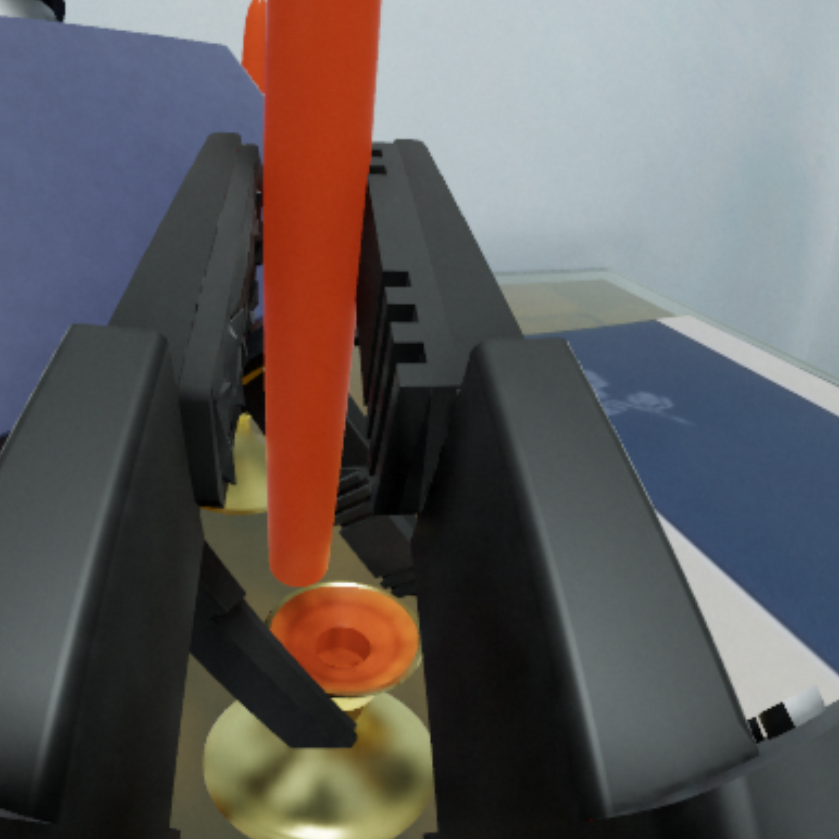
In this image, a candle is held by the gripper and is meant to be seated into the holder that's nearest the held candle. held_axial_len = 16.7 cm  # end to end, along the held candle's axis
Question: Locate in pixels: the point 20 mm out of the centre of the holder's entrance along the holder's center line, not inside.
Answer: (354, 575)
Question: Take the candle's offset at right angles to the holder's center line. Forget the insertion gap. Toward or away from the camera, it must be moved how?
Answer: Toward the camera
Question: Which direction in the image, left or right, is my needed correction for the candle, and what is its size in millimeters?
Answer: Right, 11 mm
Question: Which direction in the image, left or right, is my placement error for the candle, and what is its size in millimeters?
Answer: Left, 11 mm
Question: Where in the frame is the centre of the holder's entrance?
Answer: (344, 634)
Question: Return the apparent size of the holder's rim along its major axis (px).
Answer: 143
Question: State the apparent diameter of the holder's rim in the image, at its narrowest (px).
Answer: 101
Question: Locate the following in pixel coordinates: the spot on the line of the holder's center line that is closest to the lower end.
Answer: (354, 573)
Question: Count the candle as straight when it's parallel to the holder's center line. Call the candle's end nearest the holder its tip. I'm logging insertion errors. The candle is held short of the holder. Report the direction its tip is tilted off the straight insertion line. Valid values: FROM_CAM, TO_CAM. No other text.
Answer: FROM_CAM
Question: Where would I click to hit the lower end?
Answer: (298, 564)
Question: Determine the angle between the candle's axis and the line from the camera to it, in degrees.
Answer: 27
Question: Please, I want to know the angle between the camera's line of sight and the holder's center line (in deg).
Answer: 39
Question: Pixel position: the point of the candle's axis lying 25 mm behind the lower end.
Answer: (301, 500)
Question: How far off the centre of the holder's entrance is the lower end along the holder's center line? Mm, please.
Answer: 21 mm
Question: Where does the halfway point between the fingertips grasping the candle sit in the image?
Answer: (314, 199)
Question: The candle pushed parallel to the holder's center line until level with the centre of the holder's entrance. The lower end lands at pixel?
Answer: (293, 625)
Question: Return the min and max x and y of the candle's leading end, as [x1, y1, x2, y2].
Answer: [269, 540, 327, 589]
